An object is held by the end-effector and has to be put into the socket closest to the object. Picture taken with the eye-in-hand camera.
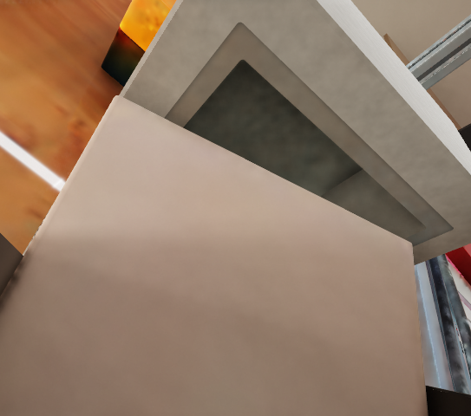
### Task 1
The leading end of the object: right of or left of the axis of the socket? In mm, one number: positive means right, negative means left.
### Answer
-9
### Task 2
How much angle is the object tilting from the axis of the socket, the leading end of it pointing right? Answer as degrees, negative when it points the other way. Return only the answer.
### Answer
2
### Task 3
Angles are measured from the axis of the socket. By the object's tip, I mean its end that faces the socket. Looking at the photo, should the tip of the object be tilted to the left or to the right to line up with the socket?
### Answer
To the left.
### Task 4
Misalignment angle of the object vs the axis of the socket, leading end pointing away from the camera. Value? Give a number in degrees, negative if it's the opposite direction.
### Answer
-13
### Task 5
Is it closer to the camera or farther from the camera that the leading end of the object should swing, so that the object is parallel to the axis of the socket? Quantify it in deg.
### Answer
13° farther
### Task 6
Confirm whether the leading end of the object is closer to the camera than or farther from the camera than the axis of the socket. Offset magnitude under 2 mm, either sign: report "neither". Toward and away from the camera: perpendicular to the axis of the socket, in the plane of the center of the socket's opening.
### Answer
closer
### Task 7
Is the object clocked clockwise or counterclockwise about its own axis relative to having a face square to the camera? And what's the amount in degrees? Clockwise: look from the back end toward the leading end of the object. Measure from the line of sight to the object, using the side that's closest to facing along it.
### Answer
19° clockwise
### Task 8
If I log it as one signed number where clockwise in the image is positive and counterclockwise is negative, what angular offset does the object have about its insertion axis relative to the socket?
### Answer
-10°
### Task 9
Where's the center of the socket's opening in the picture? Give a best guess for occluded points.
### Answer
(253, 223)
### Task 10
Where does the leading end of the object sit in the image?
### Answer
(215, 237)
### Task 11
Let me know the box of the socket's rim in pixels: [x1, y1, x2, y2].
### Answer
[105, 58, 427, 304]
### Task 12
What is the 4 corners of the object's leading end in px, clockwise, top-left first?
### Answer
(116, 91), (413, 242), (255, 296), (80, 233)
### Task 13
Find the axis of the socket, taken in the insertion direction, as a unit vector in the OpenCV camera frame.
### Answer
[0.14, -0.70, 0.70]
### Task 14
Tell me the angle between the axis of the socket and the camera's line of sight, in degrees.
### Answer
48
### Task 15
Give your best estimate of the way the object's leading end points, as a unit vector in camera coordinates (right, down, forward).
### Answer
[0.19, -0.84, 0.51]
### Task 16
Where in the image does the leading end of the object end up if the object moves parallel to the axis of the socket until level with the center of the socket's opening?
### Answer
(222, 206)
